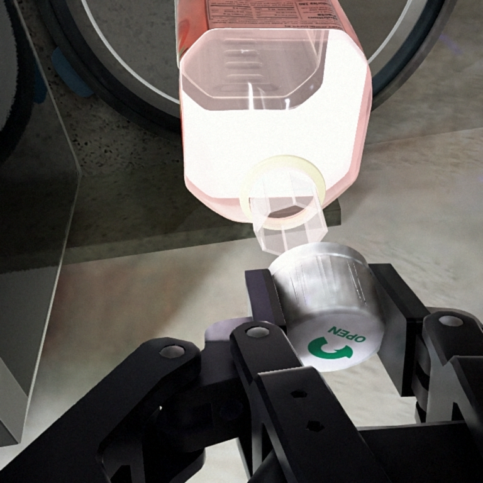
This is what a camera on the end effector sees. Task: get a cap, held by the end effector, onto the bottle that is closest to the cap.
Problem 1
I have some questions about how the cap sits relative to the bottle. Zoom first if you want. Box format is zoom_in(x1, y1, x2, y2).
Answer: zoom_in(170, 100, 450, 380)
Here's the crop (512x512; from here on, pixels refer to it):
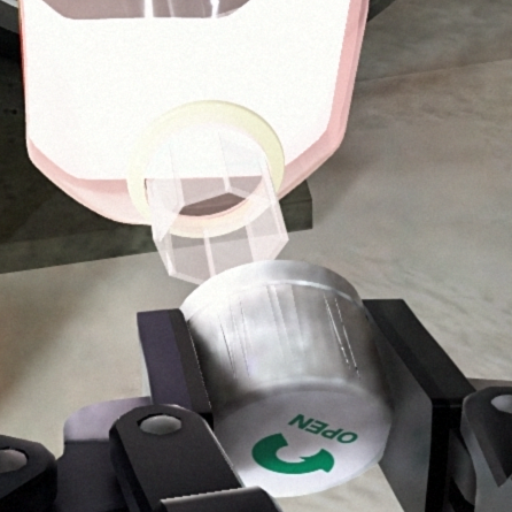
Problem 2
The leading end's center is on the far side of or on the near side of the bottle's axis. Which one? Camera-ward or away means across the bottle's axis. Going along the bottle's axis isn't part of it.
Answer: near side
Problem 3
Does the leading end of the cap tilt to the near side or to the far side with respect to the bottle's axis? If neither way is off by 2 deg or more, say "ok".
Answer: near side
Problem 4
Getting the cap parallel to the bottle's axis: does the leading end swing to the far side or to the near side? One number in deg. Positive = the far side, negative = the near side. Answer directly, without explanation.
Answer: 3.4
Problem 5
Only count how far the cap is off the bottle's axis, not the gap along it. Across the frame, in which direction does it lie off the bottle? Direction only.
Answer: right
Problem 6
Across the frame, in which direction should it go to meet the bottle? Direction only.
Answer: left
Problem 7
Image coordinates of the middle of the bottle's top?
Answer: (221, 240)
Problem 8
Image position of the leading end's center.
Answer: (265, 325)
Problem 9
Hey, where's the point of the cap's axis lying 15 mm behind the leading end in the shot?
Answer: (281, 400)
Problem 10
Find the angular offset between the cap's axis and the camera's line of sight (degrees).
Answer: 50.3 deg
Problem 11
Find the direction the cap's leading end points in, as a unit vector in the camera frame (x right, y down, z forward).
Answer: [-0.07, -0.71, 0.70]
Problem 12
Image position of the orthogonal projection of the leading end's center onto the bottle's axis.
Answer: (245, 358)
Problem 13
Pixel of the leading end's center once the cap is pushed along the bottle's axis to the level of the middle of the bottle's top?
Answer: (239, 207)
